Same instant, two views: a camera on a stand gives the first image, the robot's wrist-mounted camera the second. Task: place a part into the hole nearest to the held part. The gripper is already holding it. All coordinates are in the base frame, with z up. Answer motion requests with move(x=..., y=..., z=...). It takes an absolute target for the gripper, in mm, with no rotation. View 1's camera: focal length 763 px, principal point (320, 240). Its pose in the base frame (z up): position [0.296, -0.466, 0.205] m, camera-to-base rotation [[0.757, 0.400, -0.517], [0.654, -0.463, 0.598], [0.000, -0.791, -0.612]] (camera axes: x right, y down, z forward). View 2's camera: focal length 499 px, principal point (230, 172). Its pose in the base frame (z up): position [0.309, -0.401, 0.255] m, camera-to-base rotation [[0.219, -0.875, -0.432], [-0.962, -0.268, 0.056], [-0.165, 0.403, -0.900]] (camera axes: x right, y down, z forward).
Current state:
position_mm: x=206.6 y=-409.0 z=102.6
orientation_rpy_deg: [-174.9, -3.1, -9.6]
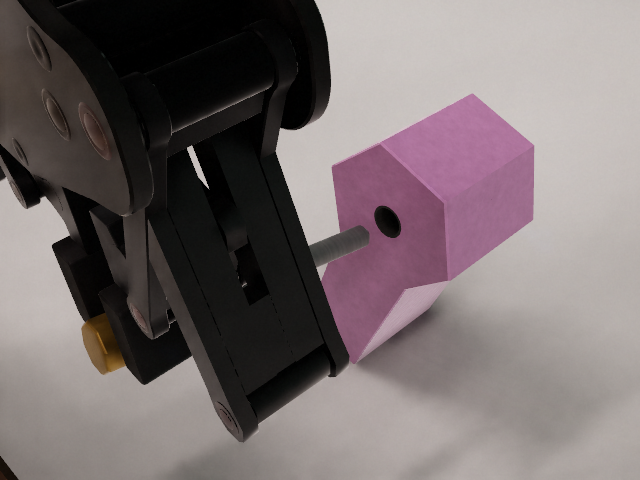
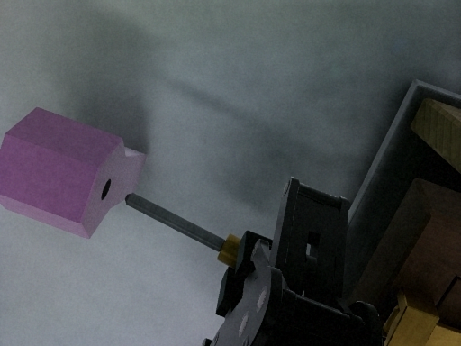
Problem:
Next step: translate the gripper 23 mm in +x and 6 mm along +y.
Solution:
move(x=229.6, y=-403.0, z=102.6)

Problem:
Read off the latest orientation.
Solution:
[-174.9, -3.1, -9.6]
